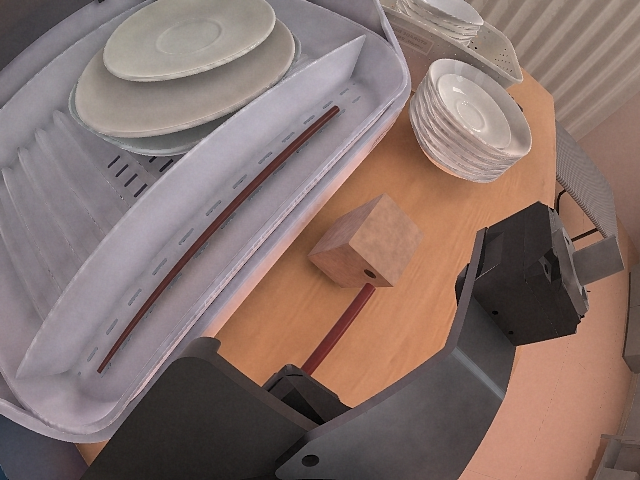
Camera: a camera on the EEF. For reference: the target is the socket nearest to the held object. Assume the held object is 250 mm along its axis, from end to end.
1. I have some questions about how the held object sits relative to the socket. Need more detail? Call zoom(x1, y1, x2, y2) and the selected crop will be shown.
zoom(310, 240, 410, 340)
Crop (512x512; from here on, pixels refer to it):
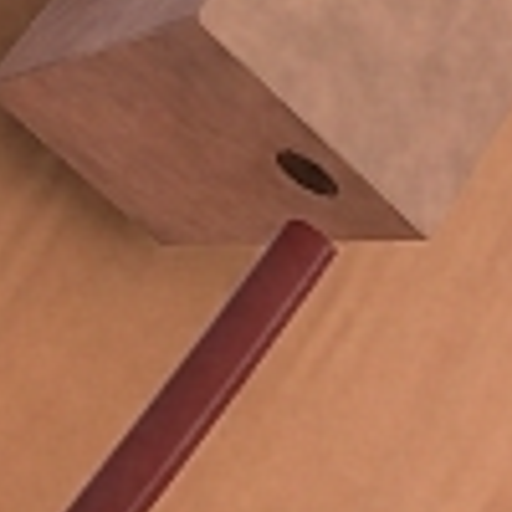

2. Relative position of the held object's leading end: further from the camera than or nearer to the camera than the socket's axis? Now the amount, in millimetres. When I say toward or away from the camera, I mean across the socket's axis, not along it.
nearer, 2 mm

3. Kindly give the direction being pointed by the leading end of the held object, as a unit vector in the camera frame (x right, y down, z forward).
[0.61, -0.72, 0.34]

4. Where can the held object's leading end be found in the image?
[311, 237]

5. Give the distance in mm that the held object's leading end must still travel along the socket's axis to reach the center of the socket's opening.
6 mm

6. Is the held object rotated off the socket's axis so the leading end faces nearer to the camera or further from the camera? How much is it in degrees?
nearer, 0.7°

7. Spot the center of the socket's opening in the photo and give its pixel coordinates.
[307, 174]

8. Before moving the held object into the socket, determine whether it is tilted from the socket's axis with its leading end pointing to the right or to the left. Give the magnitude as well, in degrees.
right, 1.9°

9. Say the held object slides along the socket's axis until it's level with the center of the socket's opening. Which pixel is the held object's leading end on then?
[343, 189]
